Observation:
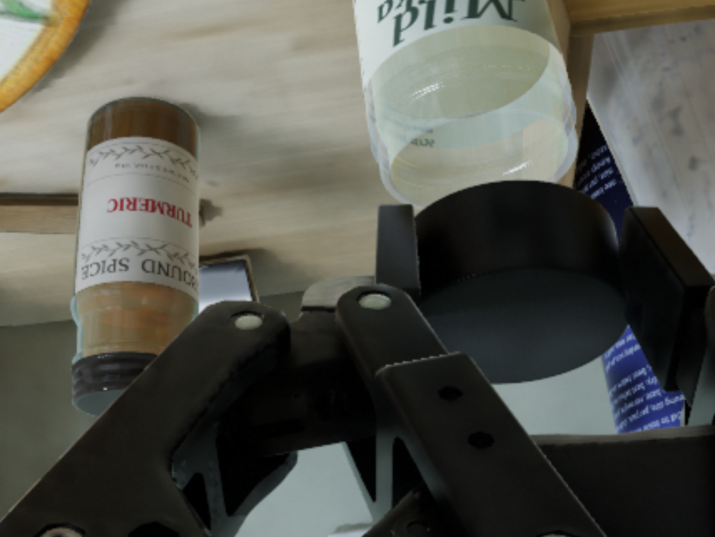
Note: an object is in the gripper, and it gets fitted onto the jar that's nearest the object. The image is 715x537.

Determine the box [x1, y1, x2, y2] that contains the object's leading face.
[395, 178, 615, 309]
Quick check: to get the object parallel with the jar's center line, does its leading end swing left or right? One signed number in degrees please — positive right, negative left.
-3.6
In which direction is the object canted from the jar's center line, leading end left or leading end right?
right
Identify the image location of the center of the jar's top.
(481, 166)
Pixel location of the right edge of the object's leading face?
(615, 235)
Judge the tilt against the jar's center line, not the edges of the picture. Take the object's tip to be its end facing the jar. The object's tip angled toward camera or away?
away
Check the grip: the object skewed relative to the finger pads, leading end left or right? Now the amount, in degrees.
left, 0.2°
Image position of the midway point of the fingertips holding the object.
(515, 244)
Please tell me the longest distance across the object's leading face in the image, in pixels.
221 px
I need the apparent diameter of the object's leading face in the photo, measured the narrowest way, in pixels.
128 px
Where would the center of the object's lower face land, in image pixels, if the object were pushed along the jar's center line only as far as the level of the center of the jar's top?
(494, 190)
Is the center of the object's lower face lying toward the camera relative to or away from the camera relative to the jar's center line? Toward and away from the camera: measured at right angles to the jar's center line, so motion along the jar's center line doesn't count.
away
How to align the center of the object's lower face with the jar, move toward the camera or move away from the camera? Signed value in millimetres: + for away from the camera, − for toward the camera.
-11.8
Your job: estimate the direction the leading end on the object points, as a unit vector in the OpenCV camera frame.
[-0.02, -0.74, 0.67]
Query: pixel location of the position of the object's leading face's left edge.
(398, 266)
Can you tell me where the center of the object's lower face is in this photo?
(506, 251)
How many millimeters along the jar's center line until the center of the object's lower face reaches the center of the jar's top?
15.7 mm
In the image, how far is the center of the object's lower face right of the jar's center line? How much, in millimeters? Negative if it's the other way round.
2.0
